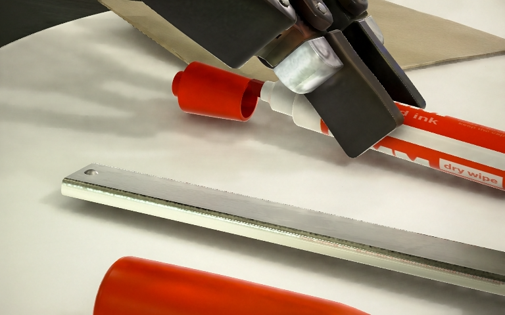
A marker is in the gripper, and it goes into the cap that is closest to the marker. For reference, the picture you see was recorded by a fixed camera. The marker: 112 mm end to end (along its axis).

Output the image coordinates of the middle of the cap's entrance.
[249, 100]

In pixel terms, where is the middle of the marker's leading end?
[250, 83]

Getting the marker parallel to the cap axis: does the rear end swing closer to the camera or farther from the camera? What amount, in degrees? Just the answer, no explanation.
0.9° closer

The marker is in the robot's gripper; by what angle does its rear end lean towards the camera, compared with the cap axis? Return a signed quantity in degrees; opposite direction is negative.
-0.9

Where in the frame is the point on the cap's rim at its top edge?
[253, 83]

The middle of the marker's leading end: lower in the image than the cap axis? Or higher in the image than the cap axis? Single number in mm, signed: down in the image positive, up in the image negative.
-6

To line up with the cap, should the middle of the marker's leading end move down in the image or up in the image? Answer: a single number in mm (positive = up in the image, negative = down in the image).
-6

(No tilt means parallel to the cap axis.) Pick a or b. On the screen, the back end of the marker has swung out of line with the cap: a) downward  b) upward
a

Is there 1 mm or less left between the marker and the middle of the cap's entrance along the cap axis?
Yes

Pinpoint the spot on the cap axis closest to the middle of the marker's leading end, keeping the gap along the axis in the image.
[250, 100]

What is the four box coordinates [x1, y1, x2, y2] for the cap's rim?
[240, 83, 257, 117]

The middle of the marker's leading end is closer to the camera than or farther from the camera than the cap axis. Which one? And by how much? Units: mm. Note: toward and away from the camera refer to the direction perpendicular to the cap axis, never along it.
3 mm closer

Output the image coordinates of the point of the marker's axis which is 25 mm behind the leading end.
[316, 102]

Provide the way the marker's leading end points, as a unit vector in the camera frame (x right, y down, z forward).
[-0.88, -0.28, 0.40]

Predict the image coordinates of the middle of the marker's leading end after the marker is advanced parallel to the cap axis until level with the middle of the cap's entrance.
[249, 83]

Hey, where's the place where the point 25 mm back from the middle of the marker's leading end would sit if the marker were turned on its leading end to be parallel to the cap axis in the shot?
[317, 98]

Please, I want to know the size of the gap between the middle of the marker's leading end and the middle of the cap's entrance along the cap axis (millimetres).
0

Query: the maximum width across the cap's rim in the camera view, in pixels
35

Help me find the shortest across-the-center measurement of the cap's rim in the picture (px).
15
